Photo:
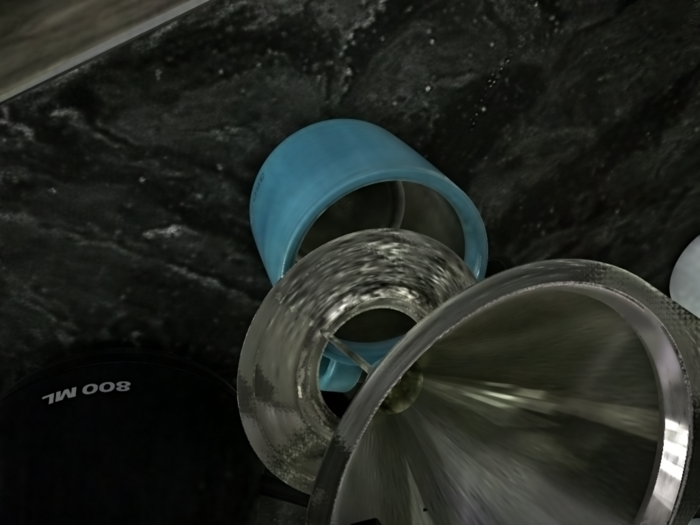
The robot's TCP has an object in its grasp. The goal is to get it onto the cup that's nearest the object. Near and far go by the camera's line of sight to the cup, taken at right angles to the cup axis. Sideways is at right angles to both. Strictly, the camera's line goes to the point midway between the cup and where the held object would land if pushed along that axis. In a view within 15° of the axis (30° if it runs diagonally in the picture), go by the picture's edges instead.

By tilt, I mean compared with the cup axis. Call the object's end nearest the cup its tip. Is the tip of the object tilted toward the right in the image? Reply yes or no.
no
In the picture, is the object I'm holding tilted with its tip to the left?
Yes
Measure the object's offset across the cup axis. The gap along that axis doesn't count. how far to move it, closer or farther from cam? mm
closer, 16 mm
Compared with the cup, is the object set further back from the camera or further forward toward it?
Further back
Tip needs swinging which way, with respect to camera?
Toward the camera.
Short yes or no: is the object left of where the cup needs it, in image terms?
Yes
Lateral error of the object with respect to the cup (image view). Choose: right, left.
Left
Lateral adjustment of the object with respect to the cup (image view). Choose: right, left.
Right
